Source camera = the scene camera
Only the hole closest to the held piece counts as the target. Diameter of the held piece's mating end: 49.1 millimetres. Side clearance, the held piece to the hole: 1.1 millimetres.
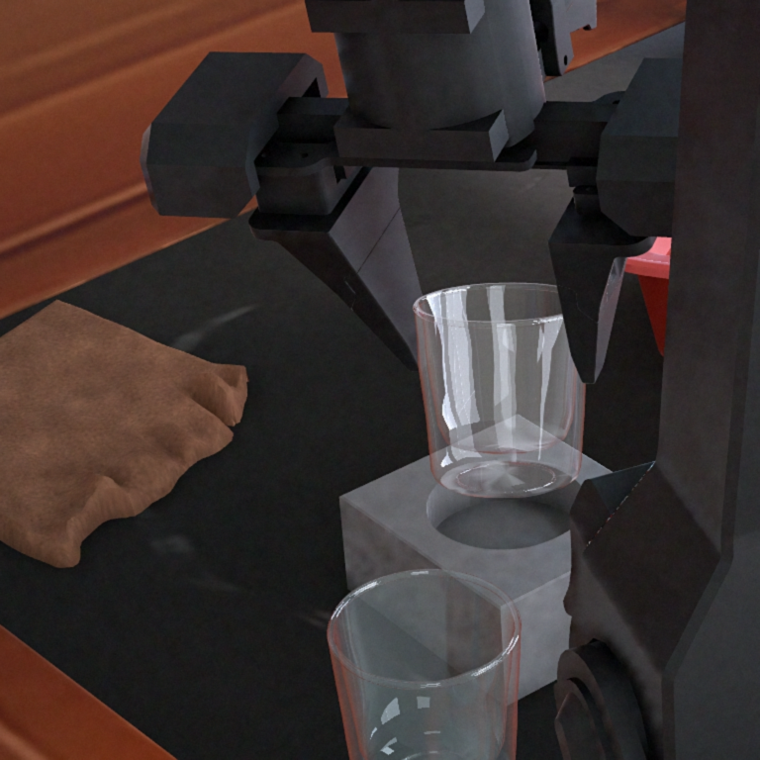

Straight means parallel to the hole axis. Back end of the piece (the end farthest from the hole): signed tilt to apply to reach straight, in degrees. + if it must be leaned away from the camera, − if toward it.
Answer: -16°
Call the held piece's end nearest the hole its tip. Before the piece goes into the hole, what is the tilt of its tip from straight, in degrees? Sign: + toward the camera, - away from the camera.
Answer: +16°
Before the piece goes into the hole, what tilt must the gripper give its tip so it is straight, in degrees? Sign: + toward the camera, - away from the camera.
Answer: -16°
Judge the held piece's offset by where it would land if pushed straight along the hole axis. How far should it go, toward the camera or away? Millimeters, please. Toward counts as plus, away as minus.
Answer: +1.3 mm
